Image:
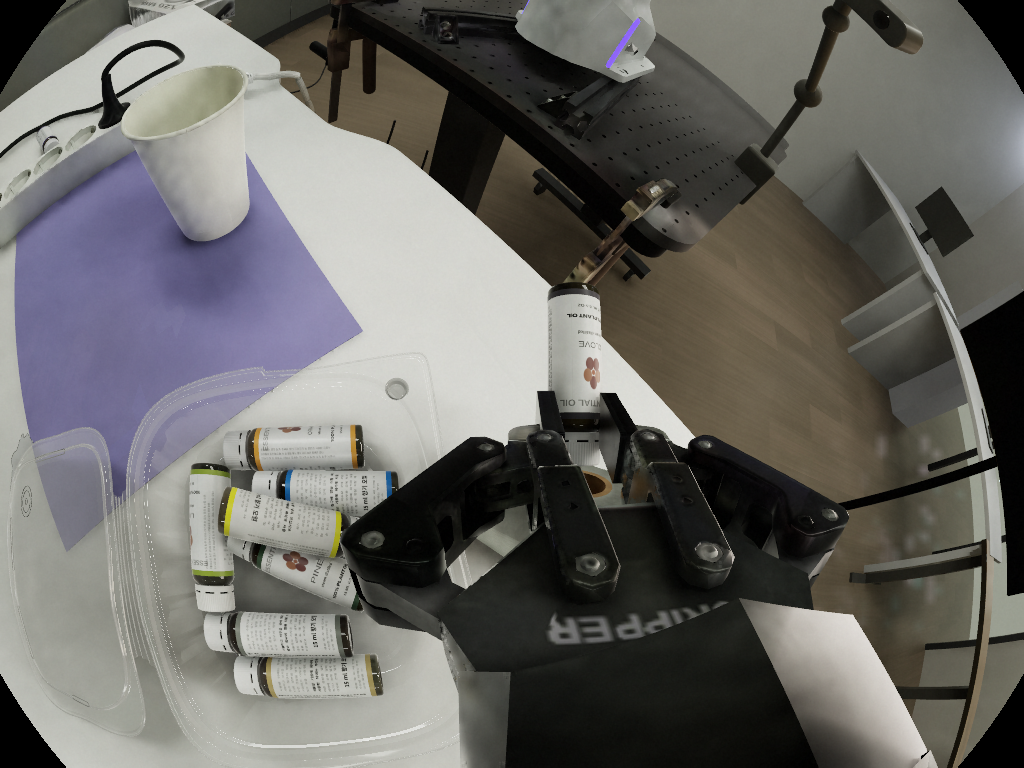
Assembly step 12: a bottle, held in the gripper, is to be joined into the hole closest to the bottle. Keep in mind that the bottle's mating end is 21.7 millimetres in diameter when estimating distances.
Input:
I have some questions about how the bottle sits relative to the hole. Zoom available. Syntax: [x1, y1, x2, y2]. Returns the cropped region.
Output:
[500, 270, 760, 530]
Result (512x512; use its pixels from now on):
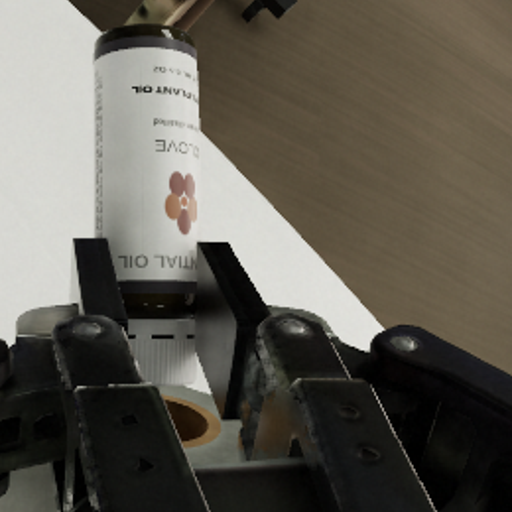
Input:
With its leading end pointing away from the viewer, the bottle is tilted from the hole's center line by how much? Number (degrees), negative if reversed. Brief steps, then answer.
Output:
If it were straight, the bottle would be seen about 69° from end-on
It's seen about 87° from end-on
Its back end leans 87 - 69 = 18° away from the viewer, so its leading end points toward the viewer
Answer: -18
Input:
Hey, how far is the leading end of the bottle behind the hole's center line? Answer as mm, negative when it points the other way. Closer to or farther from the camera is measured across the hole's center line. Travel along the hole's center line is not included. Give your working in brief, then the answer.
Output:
Leading end at (147, 383), hole at (155, 418)
Gap along the axis ≈ 10.1 mm
Pushed straight in, it lands at (140, 425)
Its miss has a component of 8.8 px toward the viewer
Scale that way ≈ 1.81 px/mm
Offset = 8.8 / 1.81 = 4.9 mm
Answer: -4.9
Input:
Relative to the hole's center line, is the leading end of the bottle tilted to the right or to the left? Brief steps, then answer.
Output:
Leading end at (147, 383)
50 mm back along its center line: (146, 157)
If it were straight, that would be at (177, 153)
The difference has a component of 32.3 px to the left
At about 4.67 px/mm, that's 32.3 / 4.67 = 6.9 mm
Its back end leans asin(6.9 / 50) = 8° that way, so its leading end points to the right
Answer: right
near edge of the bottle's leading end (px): (143, 386)
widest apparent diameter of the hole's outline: 107 px
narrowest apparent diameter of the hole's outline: 43 px
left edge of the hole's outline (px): (102, 410)
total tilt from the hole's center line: 19°
